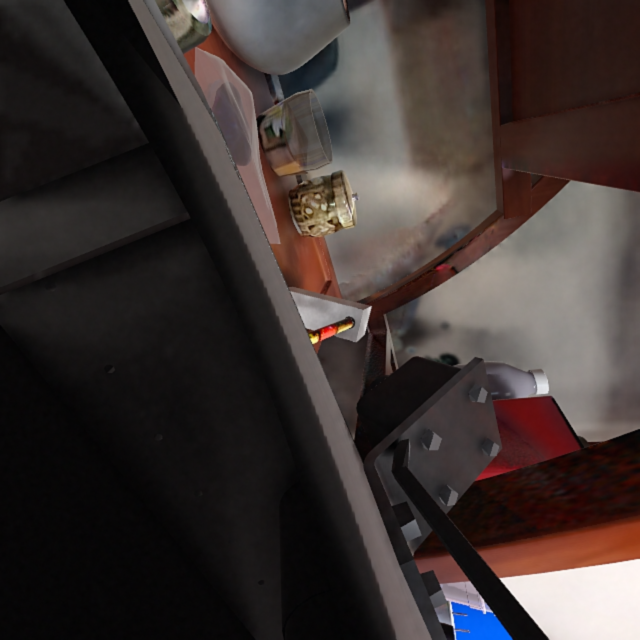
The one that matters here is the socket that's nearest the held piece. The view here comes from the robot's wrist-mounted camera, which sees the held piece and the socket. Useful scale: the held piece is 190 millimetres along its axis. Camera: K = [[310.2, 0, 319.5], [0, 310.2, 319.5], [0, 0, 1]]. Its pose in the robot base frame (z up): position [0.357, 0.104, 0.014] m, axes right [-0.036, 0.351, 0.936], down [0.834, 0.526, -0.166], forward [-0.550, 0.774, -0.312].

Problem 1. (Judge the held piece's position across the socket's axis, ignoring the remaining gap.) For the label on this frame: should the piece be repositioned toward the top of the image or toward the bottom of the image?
Bottom
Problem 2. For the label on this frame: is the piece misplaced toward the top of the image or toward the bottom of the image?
Top
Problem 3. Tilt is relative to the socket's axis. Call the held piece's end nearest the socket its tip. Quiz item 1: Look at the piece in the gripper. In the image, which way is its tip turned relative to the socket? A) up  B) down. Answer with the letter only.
A
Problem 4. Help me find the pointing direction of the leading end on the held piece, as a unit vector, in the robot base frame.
[-0.62, 0.69, 0.37]
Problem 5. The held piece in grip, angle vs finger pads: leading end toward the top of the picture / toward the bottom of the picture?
down
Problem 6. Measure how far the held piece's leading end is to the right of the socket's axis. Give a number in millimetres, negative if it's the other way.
3.8
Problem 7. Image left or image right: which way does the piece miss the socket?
Image right
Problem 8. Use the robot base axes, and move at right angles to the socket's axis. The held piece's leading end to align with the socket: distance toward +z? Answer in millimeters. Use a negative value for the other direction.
-4.1
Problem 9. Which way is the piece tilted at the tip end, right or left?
Right
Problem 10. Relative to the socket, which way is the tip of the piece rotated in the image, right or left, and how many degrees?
Right, 20.5 degrees
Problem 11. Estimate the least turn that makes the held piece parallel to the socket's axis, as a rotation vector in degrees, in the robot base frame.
[-17, -13, -3]
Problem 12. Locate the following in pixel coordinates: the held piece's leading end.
(349, 322)
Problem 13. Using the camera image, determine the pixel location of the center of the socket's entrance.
(348, 322)
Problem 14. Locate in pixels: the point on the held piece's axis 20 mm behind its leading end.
(332, 329)
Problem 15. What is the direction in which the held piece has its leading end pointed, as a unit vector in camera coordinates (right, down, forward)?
[0.61, -0.21, 0.76]
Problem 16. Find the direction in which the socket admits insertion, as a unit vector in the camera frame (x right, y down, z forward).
[0.30, -0.11, 0.95]
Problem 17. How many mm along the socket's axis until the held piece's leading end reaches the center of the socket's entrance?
Can't tell exactly from nearly end-on: roughly 0 to 19 mm. A look from the side would settle it.
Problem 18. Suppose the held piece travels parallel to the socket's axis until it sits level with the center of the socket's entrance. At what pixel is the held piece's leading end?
(354, 319)
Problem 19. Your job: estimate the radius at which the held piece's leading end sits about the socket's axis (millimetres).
4.3
